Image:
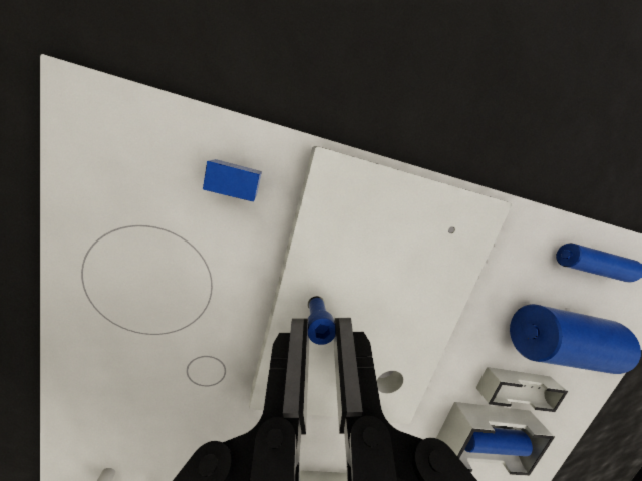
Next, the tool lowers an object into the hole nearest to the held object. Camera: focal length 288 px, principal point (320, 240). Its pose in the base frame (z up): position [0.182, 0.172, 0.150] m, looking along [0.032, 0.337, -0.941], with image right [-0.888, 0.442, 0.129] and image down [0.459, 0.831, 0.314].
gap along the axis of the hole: 2.8 mm

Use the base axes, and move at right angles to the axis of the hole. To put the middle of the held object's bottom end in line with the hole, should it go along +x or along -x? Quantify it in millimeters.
0.6 mm +x

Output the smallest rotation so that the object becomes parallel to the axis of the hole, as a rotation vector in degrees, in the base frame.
[-6, 1, 0]

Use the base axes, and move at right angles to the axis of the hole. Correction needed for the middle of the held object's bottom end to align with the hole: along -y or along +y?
+y
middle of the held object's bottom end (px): (316, 304)

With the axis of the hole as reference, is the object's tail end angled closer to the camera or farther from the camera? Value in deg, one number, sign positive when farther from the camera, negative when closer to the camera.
-6.1

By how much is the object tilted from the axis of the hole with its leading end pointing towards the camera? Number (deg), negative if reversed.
-6.1
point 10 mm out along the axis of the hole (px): (318, 314)

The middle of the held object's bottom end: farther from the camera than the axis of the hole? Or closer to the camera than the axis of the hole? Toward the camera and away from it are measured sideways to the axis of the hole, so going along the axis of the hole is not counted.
closer
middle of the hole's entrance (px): (316, 303)

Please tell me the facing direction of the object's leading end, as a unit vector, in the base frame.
[0.02, 0.10, -0.99]
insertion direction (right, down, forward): [-0.13, -0.31, 0.94]
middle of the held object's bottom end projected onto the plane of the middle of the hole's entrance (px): (315, 301)
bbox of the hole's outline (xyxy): [307, 296, 324, 311]

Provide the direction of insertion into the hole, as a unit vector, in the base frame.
[0.00, 0.00, -1.00]
